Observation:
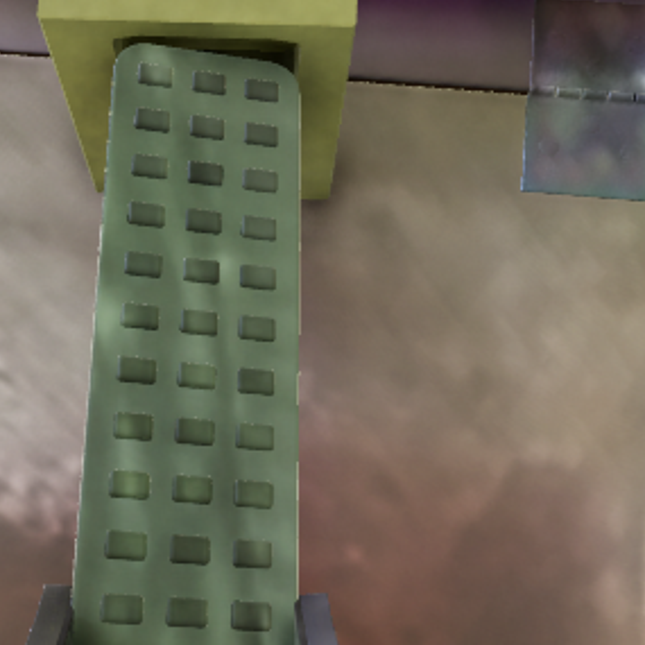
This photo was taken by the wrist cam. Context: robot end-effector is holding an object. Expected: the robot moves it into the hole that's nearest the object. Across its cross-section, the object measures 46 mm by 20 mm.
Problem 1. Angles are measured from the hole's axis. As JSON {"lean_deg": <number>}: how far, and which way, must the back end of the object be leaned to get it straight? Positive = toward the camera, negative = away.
{"lean_deg": -8}

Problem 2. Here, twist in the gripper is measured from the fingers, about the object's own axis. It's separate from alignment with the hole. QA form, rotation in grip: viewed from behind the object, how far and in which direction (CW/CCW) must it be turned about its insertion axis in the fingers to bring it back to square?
7° CCW

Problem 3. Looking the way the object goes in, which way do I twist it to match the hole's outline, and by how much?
Counterclockwise, 10°
